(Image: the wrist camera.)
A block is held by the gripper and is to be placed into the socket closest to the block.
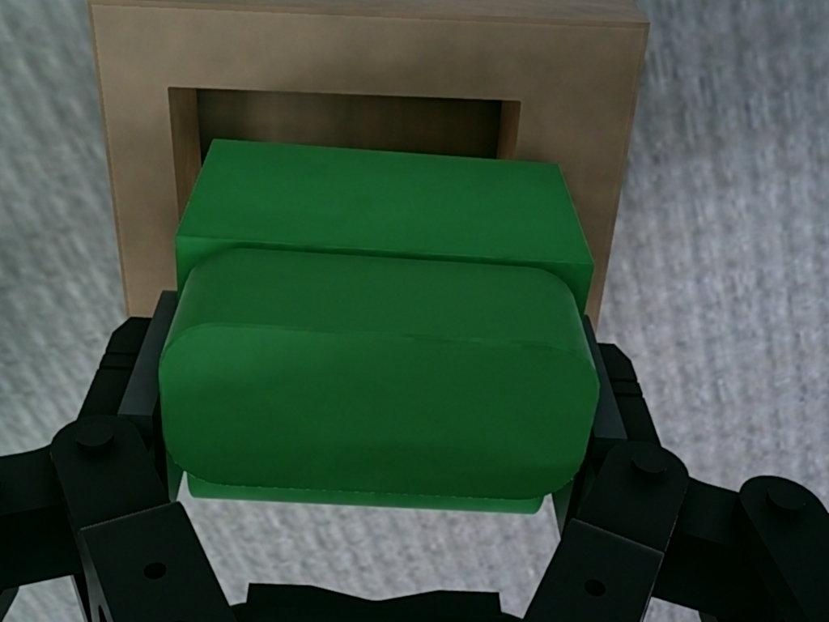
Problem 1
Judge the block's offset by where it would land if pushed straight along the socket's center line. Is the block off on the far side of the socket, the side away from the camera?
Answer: Yes

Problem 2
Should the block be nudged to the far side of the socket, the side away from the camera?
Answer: No

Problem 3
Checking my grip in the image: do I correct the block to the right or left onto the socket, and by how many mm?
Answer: Left, 7.1 mm

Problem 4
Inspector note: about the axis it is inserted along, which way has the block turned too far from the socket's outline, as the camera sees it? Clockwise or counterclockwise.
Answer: clockwise

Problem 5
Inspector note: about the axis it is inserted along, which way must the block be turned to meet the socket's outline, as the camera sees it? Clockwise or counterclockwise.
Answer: counterclockwise

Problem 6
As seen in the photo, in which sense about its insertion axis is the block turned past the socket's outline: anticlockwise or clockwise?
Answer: clockwise
